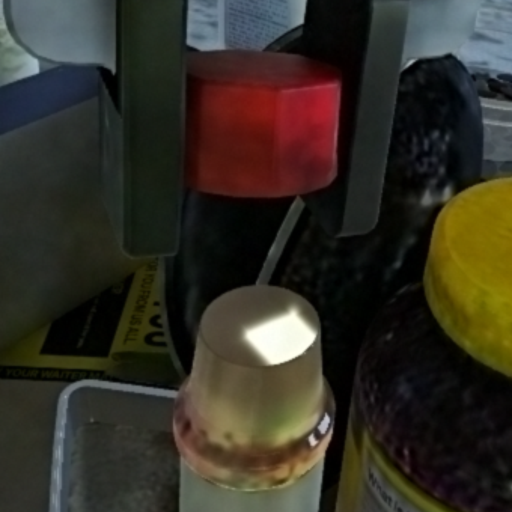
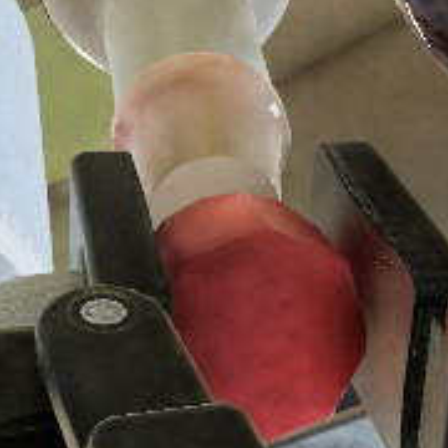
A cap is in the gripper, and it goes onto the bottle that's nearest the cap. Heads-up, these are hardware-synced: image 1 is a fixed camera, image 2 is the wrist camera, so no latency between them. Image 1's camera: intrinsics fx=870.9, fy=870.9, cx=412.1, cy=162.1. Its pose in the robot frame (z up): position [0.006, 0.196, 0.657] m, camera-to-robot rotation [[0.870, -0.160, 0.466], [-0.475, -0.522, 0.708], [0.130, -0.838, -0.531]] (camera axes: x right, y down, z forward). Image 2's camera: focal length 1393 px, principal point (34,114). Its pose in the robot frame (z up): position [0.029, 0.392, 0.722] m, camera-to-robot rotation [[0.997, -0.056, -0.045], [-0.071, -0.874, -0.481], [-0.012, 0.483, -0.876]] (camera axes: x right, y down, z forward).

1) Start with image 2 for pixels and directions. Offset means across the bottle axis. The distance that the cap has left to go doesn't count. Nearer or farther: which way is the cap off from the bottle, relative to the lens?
Nearer
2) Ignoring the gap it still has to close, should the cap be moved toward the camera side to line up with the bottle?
No
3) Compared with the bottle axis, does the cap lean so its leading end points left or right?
Left
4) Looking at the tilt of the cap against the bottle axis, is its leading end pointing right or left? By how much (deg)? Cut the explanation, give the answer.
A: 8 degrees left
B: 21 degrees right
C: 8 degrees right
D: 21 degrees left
A
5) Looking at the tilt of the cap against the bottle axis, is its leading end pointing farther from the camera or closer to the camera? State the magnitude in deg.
Farther, 13 degrees
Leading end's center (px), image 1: (250,168)
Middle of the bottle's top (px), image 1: (260,323)
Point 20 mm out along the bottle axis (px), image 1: (266,218)
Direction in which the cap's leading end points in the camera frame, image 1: [-0.09, 0.95, 0.29]
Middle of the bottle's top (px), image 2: (214,213)
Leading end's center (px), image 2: (231,291)
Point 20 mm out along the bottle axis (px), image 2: (230,301)
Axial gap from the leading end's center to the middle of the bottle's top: 25.2 mm
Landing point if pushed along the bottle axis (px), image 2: (210,179)
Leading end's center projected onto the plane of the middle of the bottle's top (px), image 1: (245,302)
